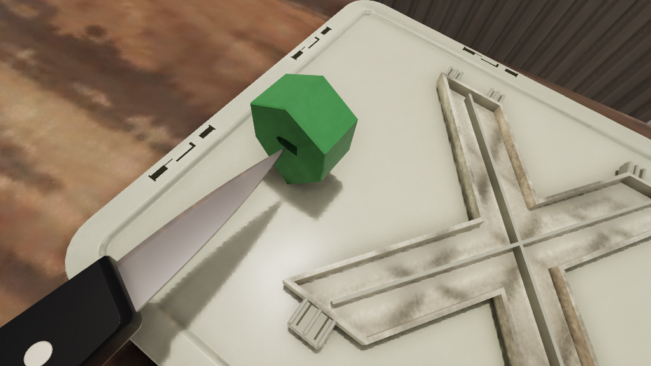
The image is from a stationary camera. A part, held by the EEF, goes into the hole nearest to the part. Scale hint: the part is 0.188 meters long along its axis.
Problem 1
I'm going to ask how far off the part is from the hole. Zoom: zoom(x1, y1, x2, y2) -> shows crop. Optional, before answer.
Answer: zoom(210, 110, 310, 210)
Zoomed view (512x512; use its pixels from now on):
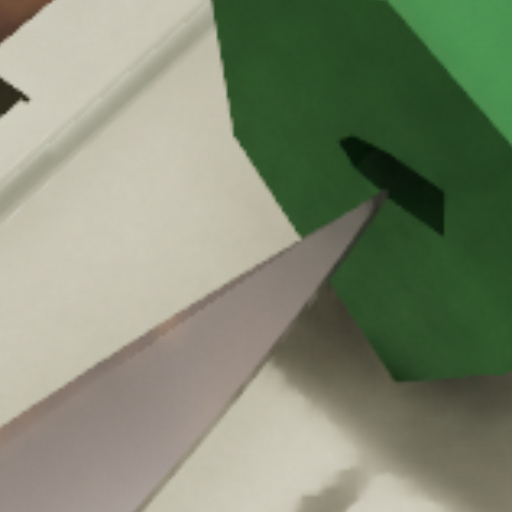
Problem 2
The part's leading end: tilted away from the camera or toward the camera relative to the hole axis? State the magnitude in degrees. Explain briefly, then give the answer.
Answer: If it were straight, the part would be seen about 65° from end-on
It's seen about 62° from end-on
Its tail end leans 65 - 62 = 3° toward the camera, so its leading end points away from the camera
=> Away, 3 deg
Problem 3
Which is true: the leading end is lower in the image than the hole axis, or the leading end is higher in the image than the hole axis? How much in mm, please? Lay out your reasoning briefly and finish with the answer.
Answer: Leading end at [386, 193], hole at [390, 177]
Gap along the axis ≈ 0.9 mm
Pushed straight in, it lands at [393, 186]
Its miss has a component of 8.3 px down in the image
Scale that way ≈ 13.21 px/mm
Offset = 8.3 / 13.21 = 0.6 mm
=> Lower, 0.6 mm
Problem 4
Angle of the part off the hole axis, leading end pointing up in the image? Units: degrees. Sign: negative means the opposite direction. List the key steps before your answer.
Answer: Leading end at [386, 193]
30 mm back along its center line: [89, 447]
If it were straight, that would be at [103, 469]
The difference has a component of 25.2 px up in the image
At about 14.88 px/mm, that's 25.2 / 14.88 = 1.7 mm
Its tail end leans asin(1.7 / 30) = 3° that way, so its leading end points down in the image
=> -3
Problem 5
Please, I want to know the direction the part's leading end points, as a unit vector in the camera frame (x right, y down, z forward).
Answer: [0.61, -0.63, 0.49]
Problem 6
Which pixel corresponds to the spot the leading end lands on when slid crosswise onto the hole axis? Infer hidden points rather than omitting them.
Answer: [383, 184]
